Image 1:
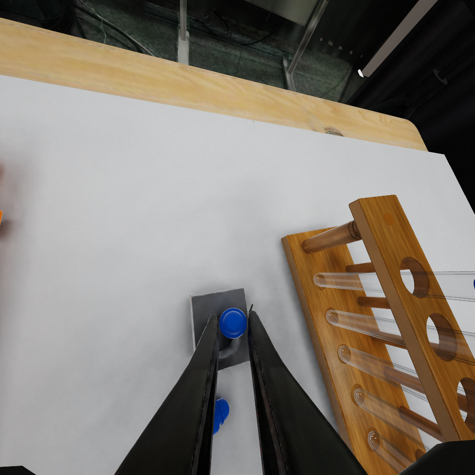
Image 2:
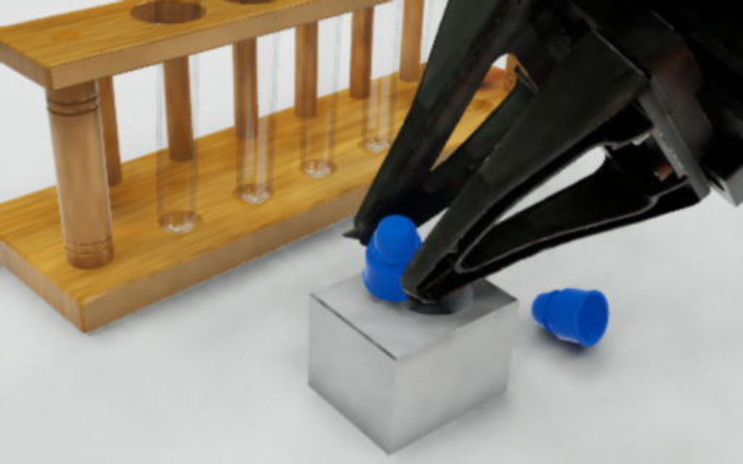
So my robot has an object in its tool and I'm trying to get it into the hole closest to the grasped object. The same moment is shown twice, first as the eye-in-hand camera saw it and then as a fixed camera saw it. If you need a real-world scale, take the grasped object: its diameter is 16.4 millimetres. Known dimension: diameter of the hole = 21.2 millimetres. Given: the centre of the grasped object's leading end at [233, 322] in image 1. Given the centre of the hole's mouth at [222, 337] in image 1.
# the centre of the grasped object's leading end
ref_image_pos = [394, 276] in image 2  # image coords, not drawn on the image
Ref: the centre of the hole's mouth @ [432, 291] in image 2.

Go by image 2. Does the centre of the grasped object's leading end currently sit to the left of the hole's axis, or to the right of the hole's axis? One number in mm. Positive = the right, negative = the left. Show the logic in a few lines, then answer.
Leading end at [394, 276], hole at [432, 291]
Gap along the axis ≈ 4.0 mm
Pushed straight in, it lands at [393, 289]
Its miss has a component of 38.9 px to the left
Scale that way ≈ 3.82 px/mm
Offset = 38.9 / 3.82 = 10.2 mm
Final answer: -10.2

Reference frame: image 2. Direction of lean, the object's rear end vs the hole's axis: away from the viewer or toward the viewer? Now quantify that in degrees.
Toward, 18°

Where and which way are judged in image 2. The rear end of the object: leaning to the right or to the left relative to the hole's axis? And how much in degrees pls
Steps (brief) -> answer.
Leading end at [394, 276]
20 mm back along its center line: [396, 225]
If it were straight, that would be at [398, 210]
The difference has a component of 0.3 px to the left
At about 4.04 px/mm, that's 0.3 / 4.04 = 0.1 mm
Its rear end leans asin(0.1 / 20) = 0° that way
Final answer: 0°
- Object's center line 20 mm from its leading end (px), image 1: [233, 322]
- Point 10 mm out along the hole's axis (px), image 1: [226, 342]
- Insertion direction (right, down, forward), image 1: [-0.29, 0.28, 0.92]
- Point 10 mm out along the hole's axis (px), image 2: [435, 259]
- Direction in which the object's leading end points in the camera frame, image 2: [-0.01, 0.66, 0.75]
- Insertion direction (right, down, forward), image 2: [-0.04, 0.86, 0.51]
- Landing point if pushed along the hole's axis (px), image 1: [231, 321]

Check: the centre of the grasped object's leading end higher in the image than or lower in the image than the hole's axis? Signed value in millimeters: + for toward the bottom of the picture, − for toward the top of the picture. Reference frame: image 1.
-8.6

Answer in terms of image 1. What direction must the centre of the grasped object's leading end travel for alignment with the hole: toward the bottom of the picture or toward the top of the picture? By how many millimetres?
Down, 8.6 mm
